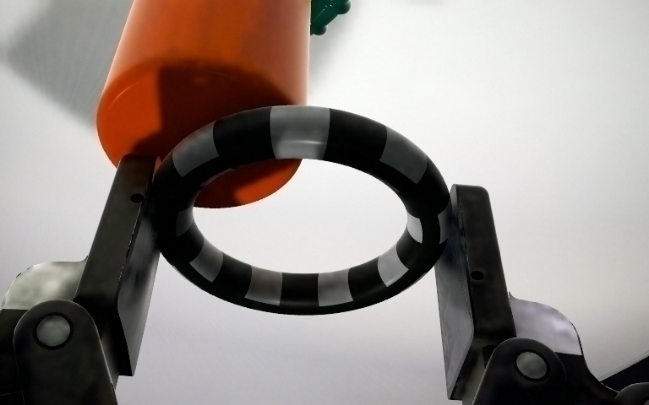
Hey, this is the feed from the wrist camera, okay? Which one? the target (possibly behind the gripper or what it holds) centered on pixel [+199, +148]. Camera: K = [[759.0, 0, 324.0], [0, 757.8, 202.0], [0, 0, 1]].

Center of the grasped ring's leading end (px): [300, 204]
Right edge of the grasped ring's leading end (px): [438, 219]
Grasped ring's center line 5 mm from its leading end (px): [300, 224]
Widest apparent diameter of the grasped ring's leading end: 286 px
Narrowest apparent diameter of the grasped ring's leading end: 183 px
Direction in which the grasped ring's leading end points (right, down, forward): [0.01, -0.77, 0.64]
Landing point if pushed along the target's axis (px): [301, 195]
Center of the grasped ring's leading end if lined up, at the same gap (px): [198, 157]
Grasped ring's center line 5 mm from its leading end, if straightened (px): [299, 224]
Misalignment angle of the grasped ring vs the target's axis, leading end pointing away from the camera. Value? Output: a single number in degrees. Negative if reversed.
-1
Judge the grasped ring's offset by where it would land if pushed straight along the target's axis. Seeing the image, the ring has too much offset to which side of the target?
The right
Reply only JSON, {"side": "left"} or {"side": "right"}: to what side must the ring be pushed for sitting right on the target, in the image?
{"side": "left"}
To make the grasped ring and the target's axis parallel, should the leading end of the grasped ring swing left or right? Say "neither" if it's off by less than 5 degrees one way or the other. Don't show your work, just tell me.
neither
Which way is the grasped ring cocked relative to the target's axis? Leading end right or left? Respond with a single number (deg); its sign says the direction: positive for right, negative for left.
-1
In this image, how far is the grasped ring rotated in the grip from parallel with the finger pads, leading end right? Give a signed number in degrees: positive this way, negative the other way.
-1
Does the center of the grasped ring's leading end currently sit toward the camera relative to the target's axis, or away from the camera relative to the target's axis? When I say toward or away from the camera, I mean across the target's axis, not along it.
Away
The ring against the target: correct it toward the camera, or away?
toward the camera
